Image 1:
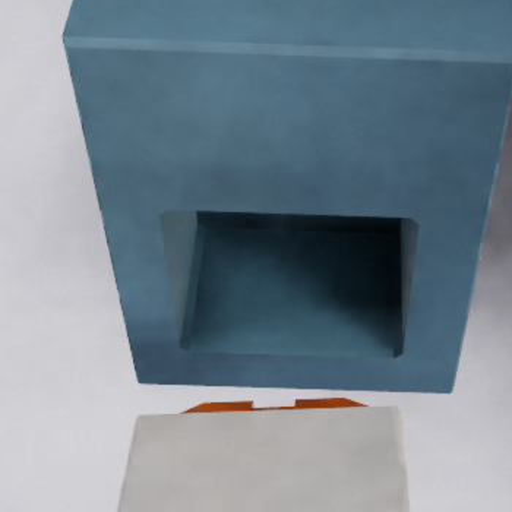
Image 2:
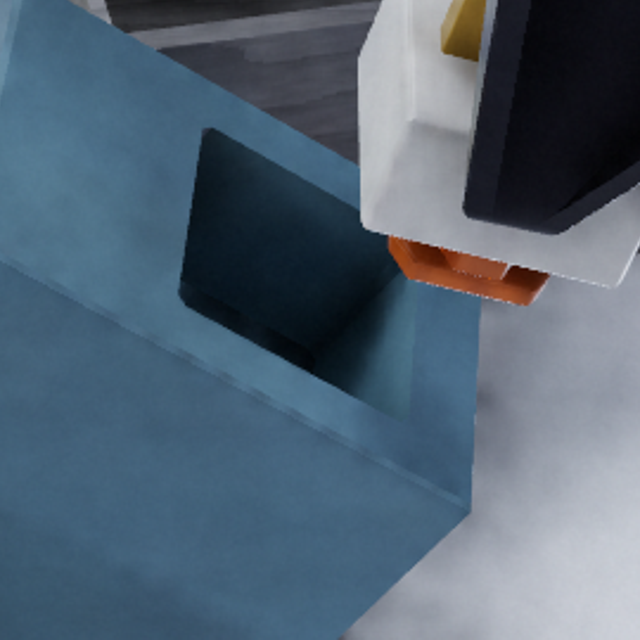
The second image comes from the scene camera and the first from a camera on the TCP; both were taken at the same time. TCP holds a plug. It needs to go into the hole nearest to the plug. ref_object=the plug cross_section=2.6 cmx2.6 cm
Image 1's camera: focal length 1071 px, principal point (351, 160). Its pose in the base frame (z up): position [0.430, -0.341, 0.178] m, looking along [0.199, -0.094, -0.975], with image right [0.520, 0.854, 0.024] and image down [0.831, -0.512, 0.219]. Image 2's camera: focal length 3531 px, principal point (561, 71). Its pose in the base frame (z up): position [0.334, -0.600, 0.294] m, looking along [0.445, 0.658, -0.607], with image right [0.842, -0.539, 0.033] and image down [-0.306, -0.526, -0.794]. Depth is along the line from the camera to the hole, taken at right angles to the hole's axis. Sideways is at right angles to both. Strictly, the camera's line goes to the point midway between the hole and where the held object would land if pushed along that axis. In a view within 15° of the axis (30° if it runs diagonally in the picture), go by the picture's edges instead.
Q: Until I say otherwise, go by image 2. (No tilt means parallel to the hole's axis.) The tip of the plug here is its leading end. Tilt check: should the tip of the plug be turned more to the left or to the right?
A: left
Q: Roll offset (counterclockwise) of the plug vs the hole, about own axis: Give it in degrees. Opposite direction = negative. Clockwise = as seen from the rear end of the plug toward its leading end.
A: 4
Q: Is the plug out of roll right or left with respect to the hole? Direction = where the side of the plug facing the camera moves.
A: Right
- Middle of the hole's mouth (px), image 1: (290, 290)
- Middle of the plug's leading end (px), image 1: (279, 450)
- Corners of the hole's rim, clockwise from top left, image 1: (158, 209), (420, 218), (402, 358), (180, 351)
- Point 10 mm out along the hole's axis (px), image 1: (285, 368)
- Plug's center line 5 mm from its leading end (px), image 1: (277, 486)
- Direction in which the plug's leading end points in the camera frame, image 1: [-0.02, -0.52, 0.86]
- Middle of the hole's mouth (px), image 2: (304, 271)
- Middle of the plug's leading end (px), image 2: (462, 223)
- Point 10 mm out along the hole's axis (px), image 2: (361, 211)
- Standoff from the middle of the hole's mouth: 15 mm
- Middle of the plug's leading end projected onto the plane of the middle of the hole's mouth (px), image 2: (373, 313)
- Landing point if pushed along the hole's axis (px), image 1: (287, 332)
